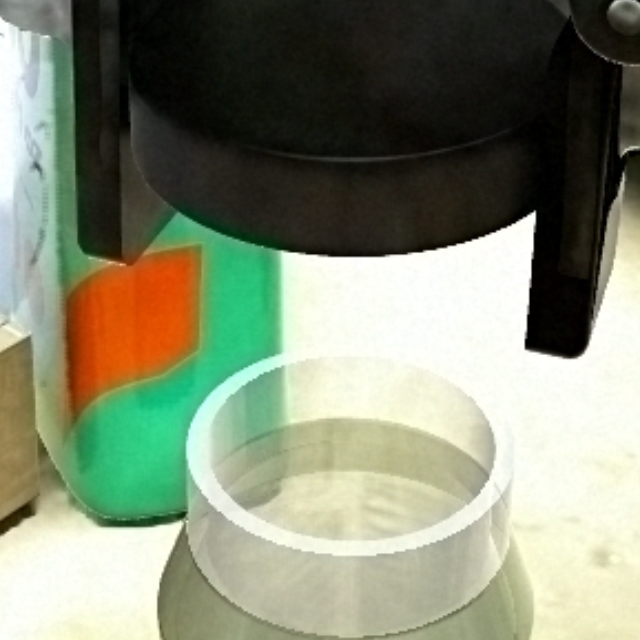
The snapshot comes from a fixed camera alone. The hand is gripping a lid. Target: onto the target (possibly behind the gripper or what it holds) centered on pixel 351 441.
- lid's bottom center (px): (357, 131)
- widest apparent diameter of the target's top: 326 px
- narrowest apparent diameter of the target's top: 209 px
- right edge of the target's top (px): (517, 445)
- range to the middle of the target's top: 23.9 cm
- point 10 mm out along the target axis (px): (354, 374)
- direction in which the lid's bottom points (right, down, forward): [-0.02, 0.90, 0.43]
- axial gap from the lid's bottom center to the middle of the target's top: 44.9 mm
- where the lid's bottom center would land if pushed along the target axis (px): (346, 455)
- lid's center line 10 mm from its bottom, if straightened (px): (359, 51)

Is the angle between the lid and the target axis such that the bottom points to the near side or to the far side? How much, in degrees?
1° to the far side

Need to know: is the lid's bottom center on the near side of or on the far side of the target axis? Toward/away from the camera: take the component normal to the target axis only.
near side

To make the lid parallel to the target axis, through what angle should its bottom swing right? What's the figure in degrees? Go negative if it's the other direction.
-1
